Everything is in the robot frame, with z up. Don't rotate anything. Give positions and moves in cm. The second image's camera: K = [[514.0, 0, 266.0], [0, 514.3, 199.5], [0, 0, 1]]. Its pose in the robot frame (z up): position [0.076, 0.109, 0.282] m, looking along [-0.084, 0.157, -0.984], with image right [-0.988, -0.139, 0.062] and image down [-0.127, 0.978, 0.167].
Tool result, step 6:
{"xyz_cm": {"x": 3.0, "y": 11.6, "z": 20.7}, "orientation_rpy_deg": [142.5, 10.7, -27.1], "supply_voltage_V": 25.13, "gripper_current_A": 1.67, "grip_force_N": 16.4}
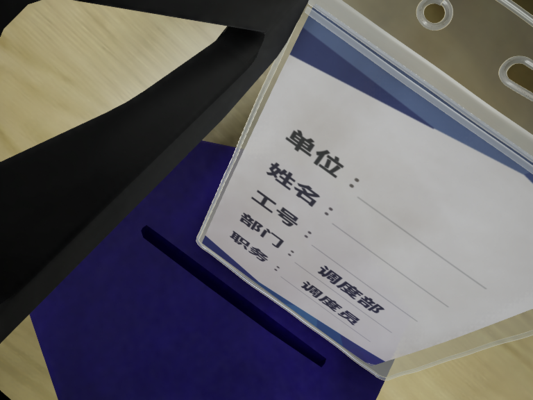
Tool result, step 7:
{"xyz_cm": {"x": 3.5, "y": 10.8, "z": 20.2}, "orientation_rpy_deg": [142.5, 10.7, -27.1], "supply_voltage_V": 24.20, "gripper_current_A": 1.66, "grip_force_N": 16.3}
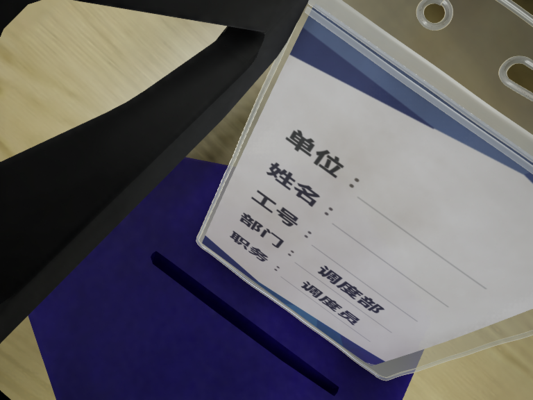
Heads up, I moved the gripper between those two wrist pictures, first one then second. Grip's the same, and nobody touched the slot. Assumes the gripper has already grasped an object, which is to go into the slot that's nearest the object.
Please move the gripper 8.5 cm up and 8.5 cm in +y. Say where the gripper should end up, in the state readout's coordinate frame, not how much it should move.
{"x": 3.5, "y": 19.3, "z": 28.7}

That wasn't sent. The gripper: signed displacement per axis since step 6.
{"x": 0.5, "y": -0.8, "z": -0.5}

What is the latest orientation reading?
[142.5, 10.7, -27.1]
